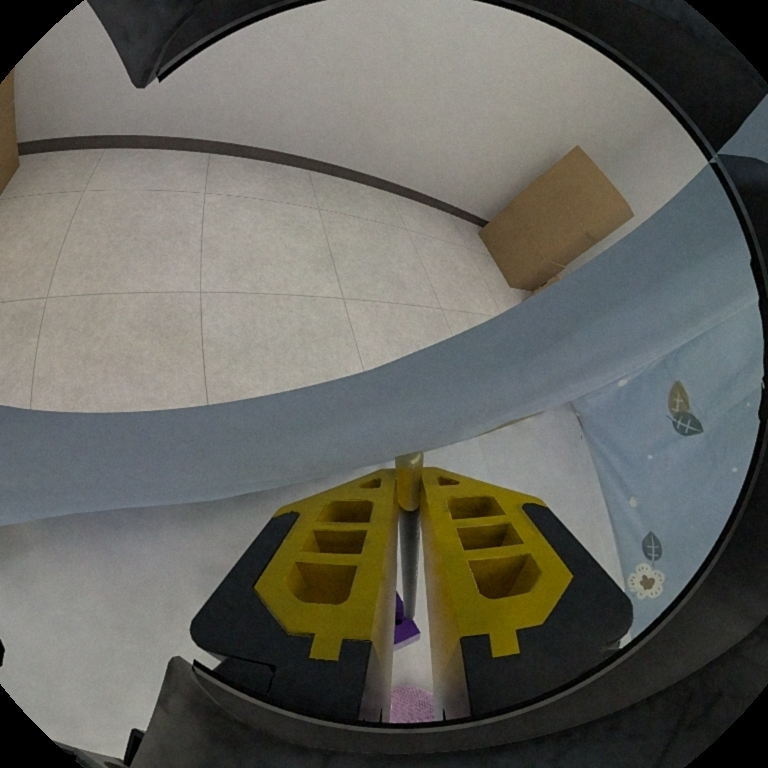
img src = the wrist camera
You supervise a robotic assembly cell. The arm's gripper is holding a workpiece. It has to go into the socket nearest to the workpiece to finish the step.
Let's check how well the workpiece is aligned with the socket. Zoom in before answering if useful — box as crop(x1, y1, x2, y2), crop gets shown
crop(360, 550, 460, 650)
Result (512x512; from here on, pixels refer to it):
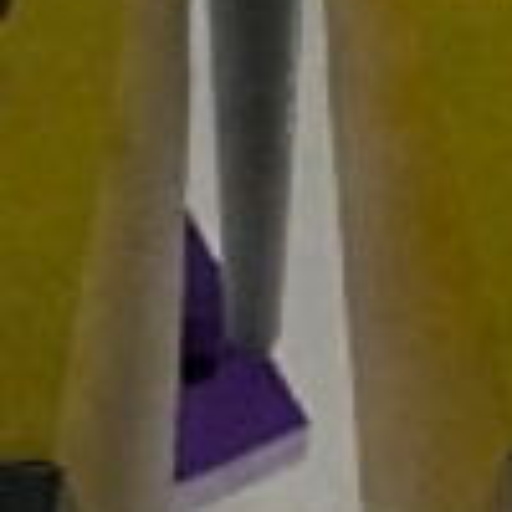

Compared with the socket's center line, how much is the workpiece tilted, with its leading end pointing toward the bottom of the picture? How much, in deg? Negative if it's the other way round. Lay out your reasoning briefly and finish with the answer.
Leading end at x=253, y=333
50 mm back along its center line: x=254, y=232
If it were straight, that would be at x=249, y=242
The difference has a component of 10.5 px toward the top of the picture
At about 8.73 px/mm, that's 10.5 / 8.73 = 1.2 mm
Its tail end leans asin(1.2 / 50) = 1° that way, so its leading end points toward the bottom of the picture
Final answer: +1

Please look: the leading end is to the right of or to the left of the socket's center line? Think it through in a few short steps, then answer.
Leading end at x=253, y=333, socket at x=188, y=349
Gap along the axis ≈ 4.0 mm
Pushed straight in, it lands at x=253, y=339
Its miss has a component of 65.6 px to the right
Scale that way ≈ 7.68 px/mm
Offset = 65.6 / 7.68 = 8.5 mm
Final answer: right

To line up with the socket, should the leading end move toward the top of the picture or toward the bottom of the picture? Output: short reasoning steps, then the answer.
Leading end at x=253, y=333, socket at x=188, y=349
Gap along the axis ≈ 4.0 mm
Pushed straight in, it lands at x=253, y=339
Its miss has a component of 8.5 px toward the top of the picture
Scale that way ≈ 6.95 px/mm
Offset = 8.5 / 6.95 = 1.2 mm
Final answer: down

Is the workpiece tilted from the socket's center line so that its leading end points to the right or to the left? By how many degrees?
left, 1 degree
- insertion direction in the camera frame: [0.07, 0.78, 0.63]
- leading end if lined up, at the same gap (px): x=187, y=344
